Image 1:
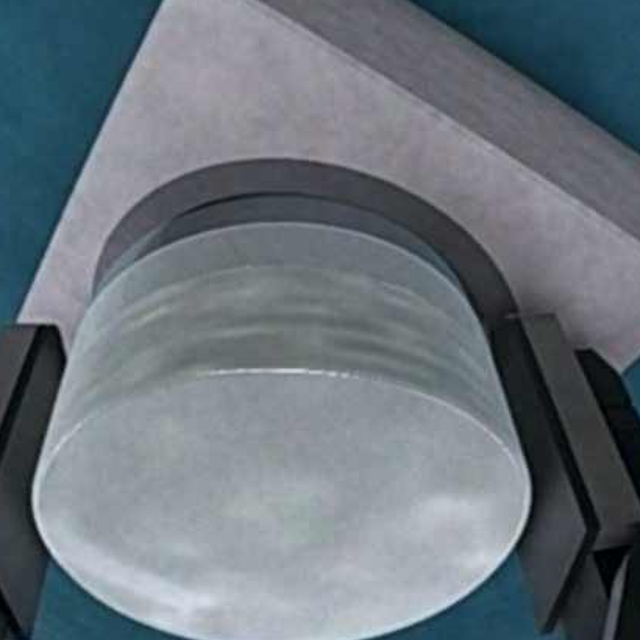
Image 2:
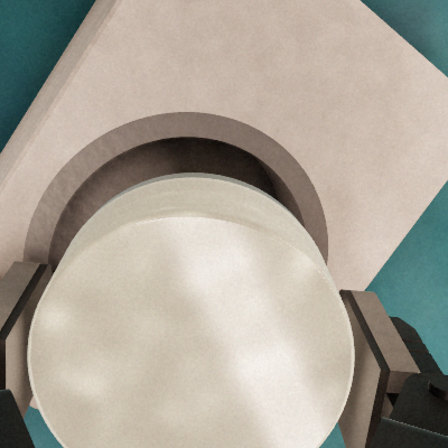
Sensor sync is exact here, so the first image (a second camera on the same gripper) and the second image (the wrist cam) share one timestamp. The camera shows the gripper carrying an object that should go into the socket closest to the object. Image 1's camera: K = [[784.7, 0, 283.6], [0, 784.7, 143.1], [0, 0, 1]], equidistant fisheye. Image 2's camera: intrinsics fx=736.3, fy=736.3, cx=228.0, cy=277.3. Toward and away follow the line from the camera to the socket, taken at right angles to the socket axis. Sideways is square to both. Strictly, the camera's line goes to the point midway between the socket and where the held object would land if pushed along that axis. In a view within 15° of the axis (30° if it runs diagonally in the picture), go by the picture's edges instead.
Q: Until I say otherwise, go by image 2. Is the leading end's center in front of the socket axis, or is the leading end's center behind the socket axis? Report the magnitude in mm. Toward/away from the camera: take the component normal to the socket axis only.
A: Behind, 4.7 mm
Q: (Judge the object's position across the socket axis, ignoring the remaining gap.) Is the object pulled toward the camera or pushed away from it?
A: pushed
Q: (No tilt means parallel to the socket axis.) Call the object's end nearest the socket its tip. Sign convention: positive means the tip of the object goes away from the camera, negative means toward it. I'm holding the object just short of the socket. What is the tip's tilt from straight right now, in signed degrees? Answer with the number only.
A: 7
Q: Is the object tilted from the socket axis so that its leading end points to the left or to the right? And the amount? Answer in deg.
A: Right, 11°
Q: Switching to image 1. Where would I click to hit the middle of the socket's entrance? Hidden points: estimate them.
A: (299, 355)
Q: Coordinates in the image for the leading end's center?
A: (279, 365)
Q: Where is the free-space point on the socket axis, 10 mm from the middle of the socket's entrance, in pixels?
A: (285, 401)
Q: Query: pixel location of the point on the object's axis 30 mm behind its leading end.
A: (282, 540)
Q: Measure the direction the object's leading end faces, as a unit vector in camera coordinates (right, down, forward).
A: [-0.01, -0.45, 0.89]
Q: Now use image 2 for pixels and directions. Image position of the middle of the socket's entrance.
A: (183, 268)
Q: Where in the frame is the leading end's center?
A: (194, 301)
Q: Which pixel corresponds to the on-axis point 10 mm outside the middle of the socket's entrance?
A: (192, 285)
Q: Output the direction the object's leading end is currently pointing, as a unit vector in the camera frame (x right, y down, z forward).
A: [-0.03, -0.36, 0.93]
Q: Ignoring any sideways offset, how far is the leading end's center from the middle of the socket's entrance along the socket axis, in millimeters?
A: 7.6 mm
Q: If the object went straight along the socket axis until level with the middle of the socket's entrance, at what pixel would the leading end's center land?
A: (187, 288)
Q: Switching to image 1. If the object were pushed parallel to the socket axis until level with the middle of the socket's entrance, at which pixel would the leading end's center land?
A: (290, 331)
